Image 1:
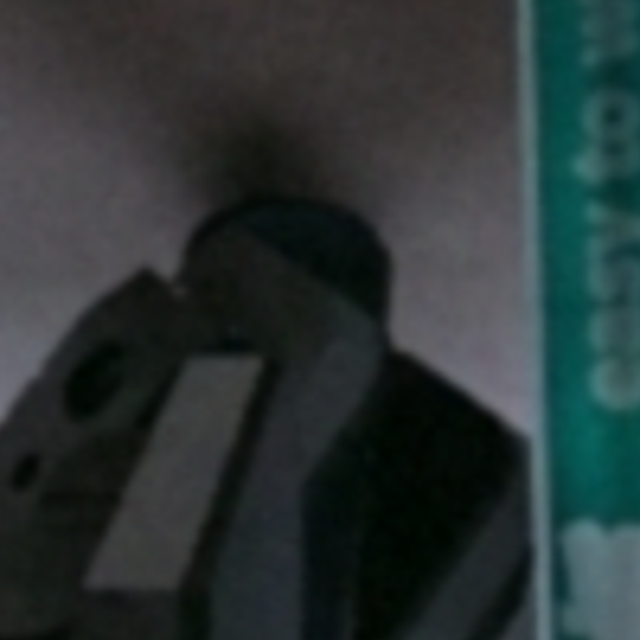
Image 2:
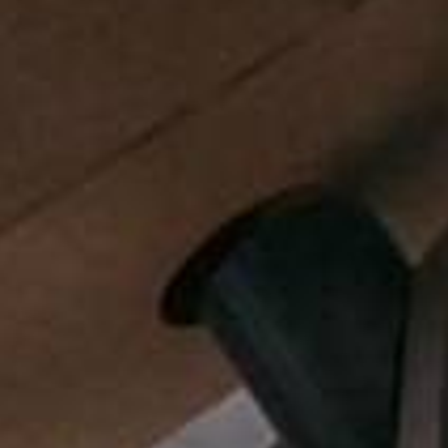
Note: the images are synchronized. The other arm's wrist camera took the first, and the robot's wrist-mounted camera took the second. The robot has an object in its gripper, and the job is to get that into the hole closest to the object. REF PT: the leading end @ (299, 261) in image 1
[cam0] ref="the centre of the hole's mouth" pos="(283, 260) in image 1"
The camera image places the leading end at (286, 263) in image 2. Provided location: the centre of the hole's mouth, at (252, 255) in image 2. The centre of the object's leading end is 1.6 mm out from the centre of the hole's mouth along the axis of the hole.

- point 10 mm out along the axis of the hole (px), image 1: (284, 357)
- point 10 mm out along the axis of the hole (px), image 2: (322, 359)
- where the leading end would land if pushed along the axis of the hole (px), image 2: (275, 247)
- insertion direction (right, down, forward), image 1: [-0.09, -0.73, 0.67]
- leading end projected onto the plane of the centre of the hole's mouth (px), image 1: (299, 245)
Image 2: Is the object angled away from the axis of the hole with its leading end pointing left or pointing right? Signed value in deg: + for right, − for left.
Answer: 0
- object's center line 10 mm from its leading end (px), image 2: (354, 363)
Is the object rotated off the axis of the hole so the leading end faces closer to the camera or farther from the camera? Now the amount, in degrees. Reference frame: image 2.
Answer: 6 deg farther
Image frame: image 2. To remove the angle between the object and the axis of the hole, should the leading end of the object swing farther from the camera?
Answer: no
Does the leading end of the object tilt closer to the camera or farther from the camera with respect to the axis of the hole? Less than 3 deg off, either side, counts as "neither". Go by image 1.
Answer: neither
